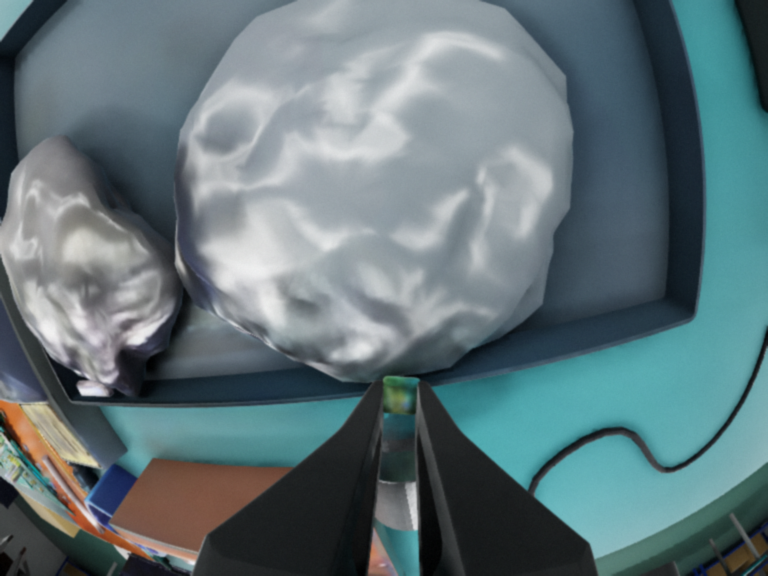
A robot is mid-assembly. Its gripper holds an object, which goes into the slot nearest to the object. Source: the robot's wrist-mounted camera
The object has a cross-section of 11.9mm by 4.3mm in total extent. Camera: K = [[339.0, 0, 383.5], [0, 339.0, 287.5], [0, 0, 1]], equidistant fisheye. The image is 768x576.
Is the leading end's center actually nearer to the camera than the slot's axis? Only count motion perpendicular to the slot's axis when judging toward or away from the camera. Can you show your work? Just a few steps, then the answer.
Leading end at (399, 411), slot at (401, 445)
Gap along the axis ≈ 12.5 mm
Pushed straight in, it lands at (403, 437)
Its miss has a component of 7.1 px further from the camera
Scale that way ≈ 1.98 px/mm
Offset = 7.1 / 1.98 = 3.6 mm
=> no

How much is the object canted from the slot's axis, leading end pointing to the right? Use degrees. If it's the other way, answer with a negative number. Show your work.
Leading end at (399, 411)
10 mm back along its center line: (401, 388)
If it were straight, that would be at (395, 388)
The difference has a component of 6.1 px to the right
At about 3.17 px/mm, that's 6.1 / 3.17 = 1.9 mm
Its tail end leans asin(1.9 / 10) = 11° that way, so its leading end points to the left
=> -11

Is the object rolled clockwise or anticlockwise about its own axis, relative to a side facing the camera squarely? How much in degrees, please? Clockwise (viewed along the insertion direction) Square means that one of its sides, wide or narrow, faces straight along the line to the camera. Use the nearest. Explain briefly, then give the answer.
Across its leading end, its midline runs from (381, 410) to (417, 412)
Square to the camera, that would run from (381, 410) to (417, 413)
So it's rolled about 2° anticlockwise
=> anticlockwise, 2°

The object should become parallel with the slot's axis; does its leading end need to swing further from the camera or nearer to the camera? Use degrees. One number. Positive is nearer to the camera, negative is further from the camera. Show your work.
If it were straight, the object would be seen about 50° from end-on
It's seen about 49° from end-on
Its tail end leans 50 - 49 = 1° nearer to the camera, so its leading end points further from the camera
=> 1

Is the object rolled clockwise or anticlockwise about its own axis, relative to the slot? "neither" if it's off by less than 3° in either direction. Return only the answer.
neither

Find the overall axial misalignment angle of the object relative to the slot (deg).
11°

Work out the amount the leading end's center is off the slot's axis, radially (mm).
3.8 mm
